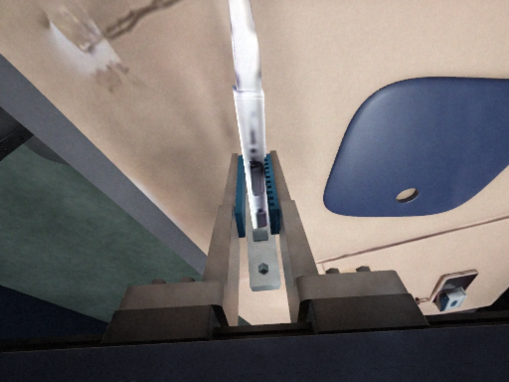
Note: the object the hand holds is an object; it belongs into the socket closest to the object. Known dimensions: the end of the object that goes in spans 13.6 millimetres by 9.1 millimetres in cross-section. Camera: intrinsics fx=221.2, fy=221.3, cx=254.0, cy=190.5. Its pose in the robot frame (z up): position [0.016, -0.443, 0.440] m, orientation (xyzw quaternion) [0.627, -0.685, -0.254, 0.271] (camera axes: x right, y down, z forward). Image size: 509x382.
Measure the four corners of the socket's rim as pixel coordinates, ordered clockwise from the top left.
(252, 231), (267, 229), (268, 240), (253, 241)
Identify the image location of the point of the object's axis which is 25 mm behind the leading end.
(259, 208)
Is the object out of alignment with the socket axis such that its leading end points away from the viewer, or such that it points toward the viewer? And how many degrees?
7° toward
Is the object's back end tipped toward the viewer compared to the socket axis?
No
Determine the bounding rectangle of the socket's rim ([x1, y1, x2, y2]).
[252, 229, 268, 241]
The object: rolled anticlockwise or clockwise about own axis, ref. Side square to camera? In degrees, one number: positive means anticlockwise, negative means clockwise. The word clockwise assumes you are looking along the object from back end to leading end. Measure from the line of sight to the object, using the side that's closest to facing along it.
+7
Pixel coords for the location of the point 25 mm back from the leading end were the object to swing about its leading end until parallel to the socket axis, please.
(259, 212)
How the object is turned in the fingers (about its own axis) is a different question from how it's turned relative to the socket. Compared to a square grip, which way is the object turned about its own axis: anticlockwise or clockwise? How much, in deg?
7° anticlockwise
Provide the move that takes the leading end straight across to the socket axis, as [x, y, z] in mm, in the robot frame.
[-0.2, 0.7, 0.7]
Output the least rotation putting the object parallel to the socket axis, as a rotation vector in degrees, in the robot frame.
[0, -7, 0]
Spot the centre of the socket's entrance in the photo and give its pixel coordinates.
(260, 235)
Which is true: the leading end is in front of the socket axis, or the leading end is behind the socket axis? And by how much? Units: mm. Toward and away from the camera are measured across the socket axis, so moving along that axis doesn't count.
0.7 mm behind
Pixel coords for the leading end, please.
(260, 223)
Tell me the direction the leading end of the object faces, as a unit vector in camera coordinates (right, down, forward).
[0.06, 0.59, 0.80]
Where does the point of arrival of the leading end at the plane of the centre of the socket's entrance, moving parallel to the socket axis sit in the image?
(261, 234)
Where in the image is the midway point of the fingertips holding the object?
(255, 165)
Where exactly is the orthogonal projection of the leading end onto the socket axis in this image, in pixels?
(259, 224)
